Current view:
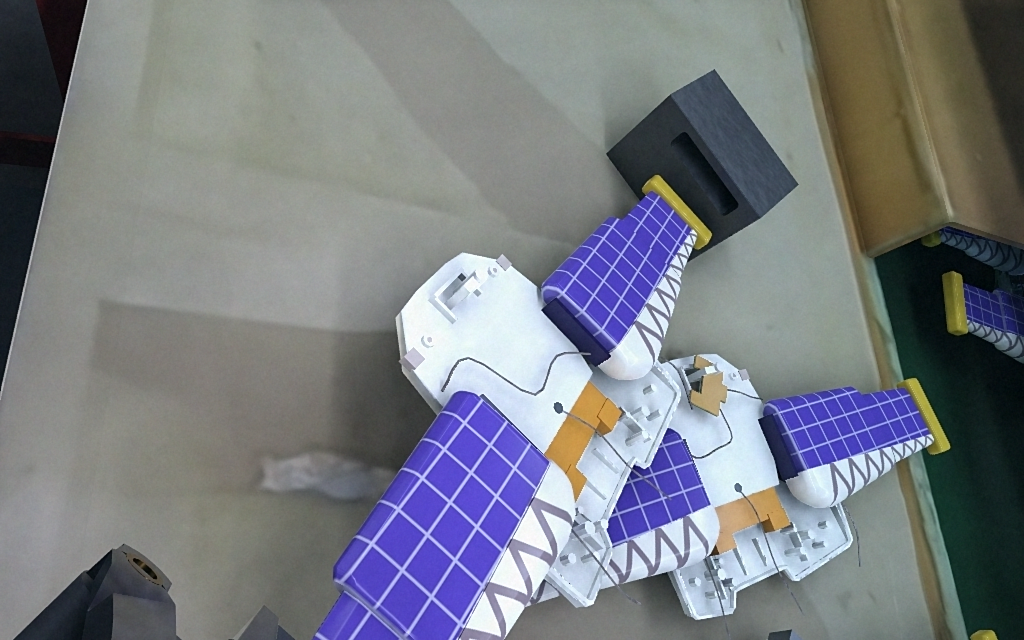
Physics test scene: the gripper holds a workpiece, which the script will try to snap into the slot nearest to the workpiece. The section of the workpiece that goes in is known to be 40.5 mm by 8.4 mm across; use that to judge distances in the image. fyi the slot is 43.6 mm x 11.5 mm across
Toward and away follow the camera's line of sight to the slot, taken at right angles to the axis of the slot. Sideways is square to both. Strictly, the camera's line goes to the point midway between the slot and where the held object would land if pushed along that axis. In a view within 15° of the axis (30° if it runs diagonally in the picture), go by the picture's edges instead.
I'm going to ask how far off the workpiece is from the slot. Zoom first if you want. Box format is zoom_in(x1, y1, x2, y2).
zoom_in(440, 30, 810, 400)
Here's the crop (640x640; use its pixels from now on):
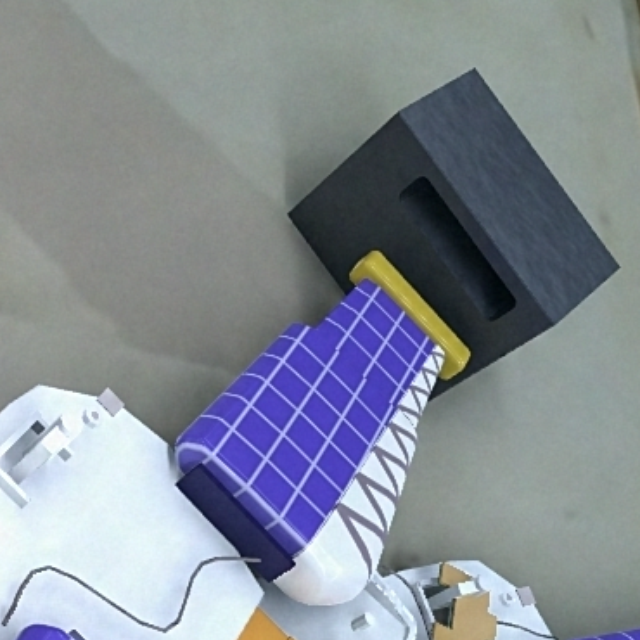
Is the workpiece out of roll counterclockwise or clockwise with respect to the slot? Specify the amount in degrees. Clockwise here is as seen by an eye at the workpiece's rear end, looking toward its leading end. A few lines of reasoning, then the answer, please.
Across its leading end, its midline runs from [366, 254] to [462, 360]
Matched to the slot, that would run from [367, 254] to [462, 360]
So it's rolled about 1° counterclockwise
So: counterclockwise, 1°
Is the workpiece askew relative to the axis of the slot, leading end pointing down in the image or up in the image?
up
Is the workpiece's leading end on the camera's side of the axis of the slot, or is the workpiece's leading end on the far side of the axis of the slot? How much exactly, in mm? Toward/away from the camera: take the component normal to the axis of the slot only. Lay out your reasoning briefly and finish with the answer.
Leading end at [415, 307], slot at [456, 249]
Gap along the axis ≈ 7.5 mm
Pushed straight in, it lands at [428, 297]
Its miss has a component of 50.9 px away from the camera
Scale that way ≈ 3.03 px/mm
Offset = 50.9 / 3.03 = 16.8 mm
So: far side, 16.8 mm
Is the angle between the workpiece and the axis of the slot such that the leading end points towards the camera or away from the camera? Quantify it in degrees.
away, 12°
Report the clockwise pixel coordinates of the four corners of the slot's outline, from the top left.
[395, 196], [423, 172], [519, 304], [489, 324]
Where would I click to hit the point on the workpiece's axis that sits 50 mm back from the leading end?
[362, 391]
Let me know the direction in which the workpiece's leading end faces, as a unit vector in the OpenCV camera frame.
[0.43, -0.53, 0.73]
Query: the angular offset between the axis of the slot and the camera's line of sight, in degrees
36°
